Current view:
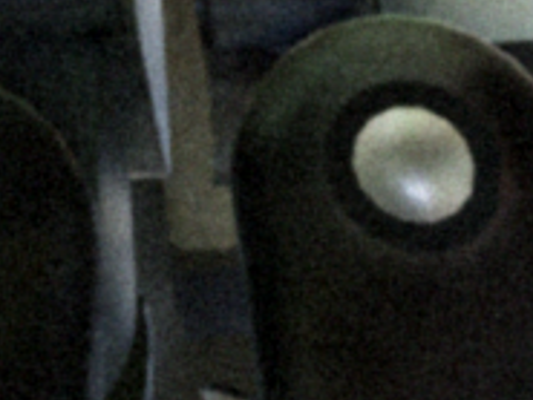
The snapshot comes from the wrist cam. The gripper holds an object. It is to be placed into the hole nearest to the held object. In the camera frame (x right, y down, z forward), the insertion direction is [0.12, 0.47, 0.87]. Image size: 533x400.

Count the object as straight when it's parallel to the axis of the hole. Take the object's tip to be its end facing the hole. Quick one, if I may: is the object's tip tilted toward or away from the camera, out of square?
Toward
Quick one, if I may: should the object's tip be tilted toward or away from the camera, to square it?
Away
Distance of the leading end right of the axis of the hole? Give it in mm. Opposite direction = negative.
-0.6
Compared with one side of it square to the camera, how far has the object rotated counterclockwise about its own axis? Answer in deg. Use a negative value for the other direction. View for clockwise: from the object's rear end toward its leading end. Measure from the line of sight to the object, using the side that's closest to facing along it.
-6
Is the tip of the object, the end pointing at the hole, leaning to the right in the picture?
No
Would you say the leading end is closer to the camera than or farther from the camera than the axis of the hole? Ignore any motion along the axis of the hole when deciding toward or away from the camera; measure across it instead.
farther
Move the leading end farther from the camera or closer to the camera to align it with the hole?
closer
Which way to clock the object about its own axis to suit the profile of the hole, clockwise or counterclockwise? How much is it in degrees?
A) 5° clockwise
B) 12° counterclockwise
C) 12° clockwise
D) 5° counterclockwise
D
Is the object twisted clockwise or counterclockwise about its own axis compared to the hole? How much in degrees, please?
clockwise, 5°
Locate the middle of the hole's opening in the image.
x=225, y=301
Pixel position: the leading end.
x=205, y=241
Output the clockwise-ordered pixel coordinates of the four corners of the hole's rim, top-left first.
x=167, y=273, x=277, y=263, x=284, y=330, x=172, y=340
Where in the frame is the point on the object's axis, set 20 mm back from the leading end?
x=187, y=74
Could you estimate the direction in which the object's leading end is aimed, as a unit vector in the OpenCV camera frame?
[0.09, 0.59, 0.80]
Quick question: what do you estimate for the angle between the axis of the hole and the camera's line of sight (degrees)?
21°
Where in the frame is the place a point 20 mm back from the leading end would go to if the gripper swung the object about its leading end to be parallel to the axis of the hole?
x=180, y=113
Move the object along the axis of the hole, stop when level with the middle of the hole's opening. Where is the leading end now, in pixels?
x=208, y=257
